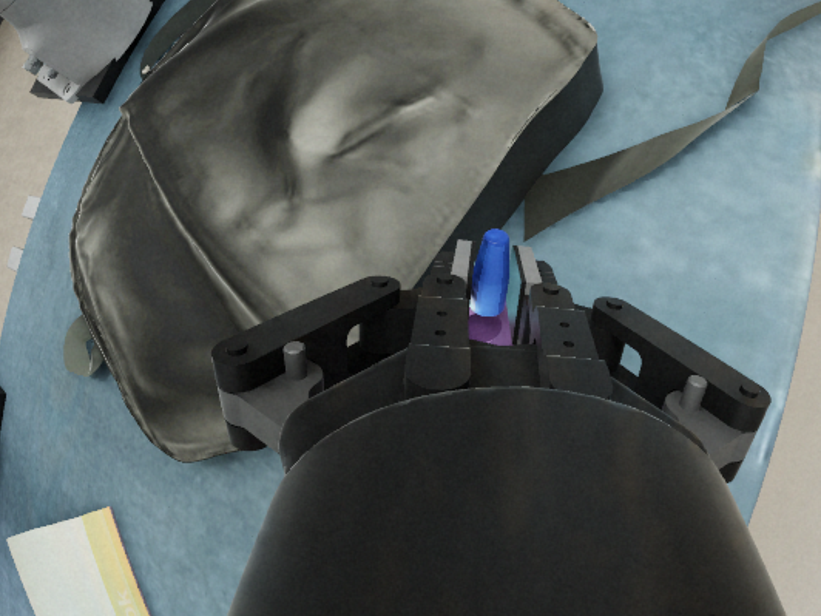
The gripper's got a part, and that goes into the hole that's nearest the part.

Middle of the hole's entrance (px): [479, 327]
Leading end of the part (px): [486, 303]
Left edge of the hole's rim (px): [456, 332]
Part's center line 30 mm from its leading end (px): [495, 243]
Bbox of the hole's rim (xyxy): [456, 312, 502, 344]
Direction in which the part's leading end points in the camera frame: [-0.10, 0.69, 0.72]
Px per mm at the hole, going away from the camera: 1.6
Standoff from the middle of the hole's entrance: 13 mm
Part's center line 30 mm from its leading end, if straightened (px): [473, 238]
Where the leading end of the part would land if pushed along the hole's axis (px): [491, 327]
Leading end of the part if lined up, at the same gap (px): [474, 303]
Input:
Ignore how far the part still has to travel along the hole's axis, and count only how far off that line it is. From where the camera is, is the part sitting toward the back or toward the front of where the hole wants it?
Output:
front
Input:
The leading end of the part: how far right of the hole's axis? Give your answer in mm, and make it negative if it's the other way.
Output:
5
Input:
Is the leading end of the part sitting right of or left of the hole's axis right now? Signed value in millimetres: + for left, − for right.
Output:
-5
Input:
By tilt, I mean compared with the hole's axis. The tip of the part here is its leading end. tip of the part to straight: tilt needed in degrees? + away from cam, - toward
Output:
-8°
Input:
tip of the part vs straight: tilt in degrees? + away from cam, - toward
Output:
+8°
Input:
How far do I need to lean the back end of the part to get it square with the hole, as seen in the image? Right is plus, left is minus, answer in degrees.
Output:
-14°
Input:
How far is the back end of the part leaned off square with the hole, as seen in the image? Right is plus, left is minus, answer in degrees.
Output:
14°
